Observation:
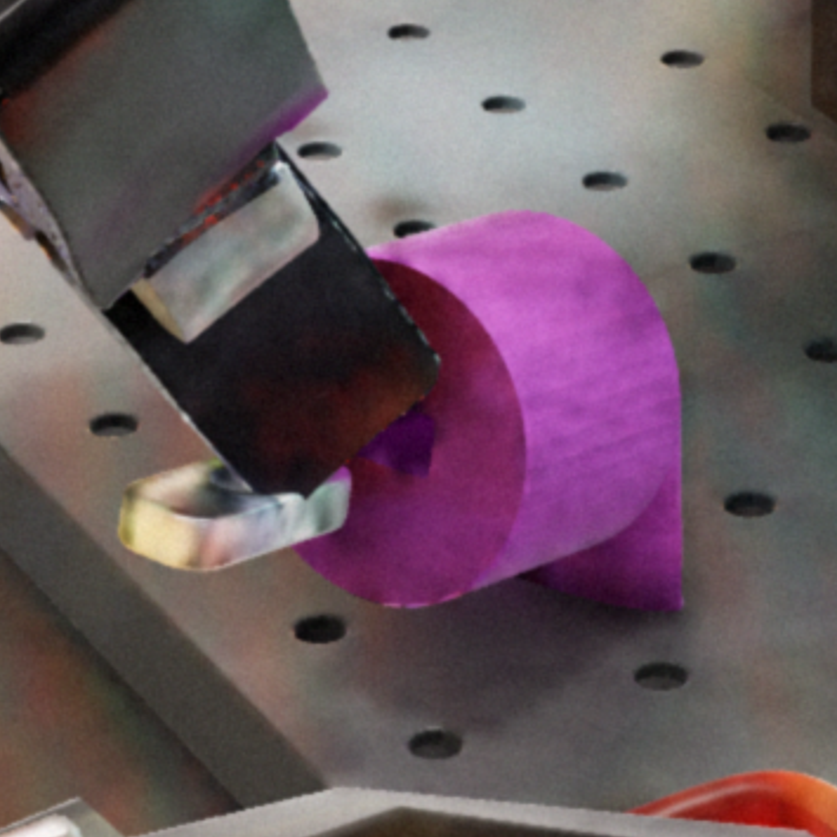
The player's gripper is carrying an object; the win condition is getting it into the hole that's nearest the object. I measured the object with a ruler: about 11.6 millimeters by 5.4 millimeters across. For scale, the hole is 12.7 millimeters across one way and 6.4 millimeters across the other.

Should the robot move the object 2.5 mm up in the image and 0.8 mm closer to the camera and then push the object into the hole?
Yes. It's already straight, so go ahead.
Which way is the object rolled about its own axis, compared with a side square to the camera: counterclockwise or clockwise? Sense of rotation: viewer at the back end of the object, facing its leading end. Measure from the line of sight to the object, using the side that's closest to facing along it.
Clockwise
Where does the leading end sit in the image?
(318,479)
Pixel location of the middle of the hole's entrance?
(380,432)
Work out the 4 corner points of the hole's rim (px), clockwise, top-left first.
(332,383), (436,418), (428,480), (325,445)
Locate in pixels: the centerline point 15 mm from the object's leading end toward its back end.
(222,510)
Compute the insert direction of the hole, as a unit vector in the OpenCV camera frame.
[0.61, -0.18, 0.77]
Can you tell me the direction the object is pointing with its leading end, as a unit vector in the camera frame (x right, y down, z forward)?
[0.62, -0.18, 0.76]
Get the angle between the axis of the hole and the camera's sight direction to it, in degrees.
38
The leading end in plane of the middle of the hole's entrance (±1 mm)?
No
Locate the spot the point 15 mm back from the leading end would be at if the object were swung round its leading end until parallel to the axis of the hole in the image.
(223,511)
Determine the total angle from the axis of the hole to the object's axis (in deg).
1
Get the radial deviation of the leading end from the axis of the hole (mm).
2.7
